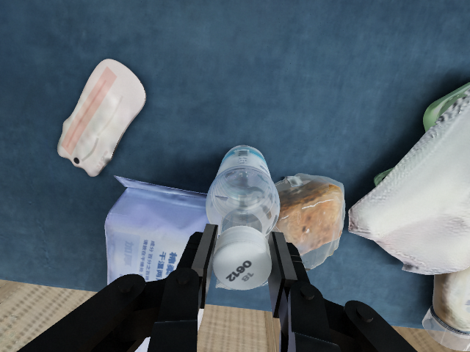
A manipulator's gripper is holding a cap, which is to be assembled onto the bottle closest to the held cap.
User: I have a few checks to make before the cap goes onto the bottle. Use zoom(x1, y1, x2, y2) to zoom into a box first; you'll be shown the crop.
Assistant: zoom(190, 200, 290, 300)
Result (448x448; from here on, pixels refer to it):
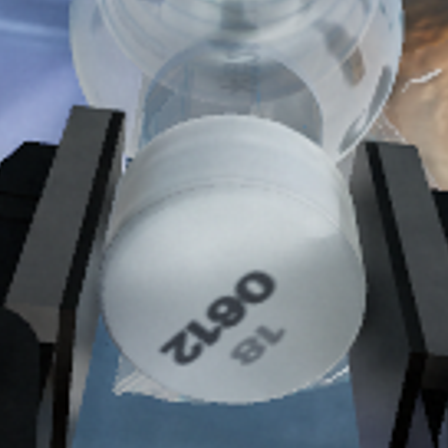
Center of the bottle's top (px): (229, 185)
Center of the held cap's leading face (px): (232, 213)
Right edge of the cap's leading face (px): (352, 218)
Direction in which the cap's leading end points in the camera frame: [0.04, -0.32, 0.95]
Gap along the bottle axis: 3 mm
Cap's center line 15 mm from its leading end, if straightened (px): (230, 299)
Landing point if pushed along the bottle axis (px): (232, 200)
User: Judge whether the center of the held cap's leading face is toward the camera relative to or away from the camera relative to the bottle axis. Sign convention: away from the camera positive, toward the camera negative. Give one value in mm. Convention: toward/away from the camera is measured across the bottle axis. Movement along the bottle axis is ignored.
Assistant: +2
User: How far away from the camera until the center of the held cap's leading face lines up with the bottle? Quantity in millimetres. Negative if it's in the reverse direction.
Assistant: -2
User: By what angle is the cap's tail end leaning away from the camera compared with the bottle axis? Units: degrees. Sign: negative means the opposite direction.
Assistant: 0
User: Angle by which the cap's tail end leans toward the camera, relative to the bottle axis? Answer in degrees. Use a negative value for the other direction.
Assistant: 0
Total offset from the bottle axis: 2 mm
